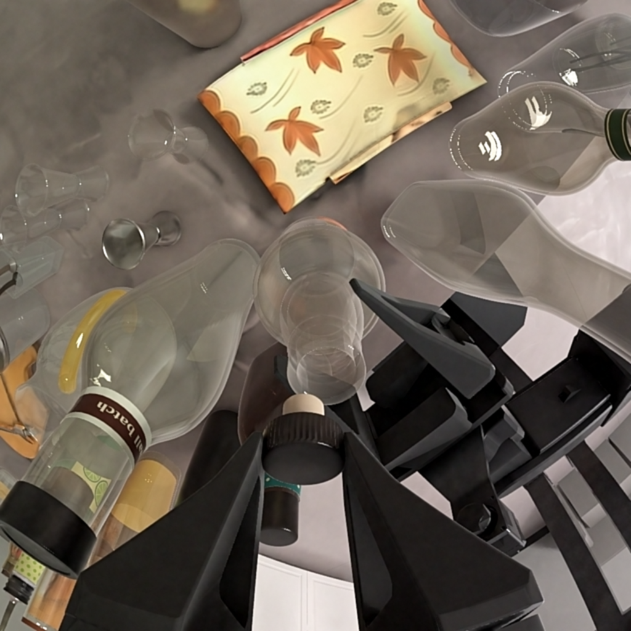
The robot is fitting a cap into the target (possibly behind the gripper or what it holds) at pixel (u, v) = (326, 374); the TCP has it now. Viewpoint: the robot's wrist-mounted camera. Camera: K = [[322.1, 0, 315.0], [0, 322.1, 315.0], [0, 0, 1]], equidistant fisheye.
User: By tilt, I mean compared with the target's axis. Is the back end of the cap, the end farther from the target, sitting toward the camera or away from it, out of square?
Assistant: Away from it

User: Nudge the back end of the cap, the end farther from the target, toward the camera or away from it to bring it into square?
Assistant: Toward the camera

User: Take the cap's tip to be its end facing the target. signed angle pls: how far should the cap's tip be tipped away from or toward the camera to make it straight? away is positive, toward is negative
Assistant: +8°

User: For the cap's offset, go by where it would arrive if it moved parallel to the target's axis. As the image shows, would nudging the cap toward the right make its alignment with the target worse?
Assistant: No

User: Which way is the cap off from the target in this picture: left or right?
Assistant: left

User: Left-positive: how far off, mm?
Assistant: 9 mm

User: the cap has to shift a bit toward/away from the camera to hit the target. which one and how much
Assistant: toward, 11 mm

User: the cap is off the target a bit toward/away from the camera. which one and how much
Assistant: away, 11 mm
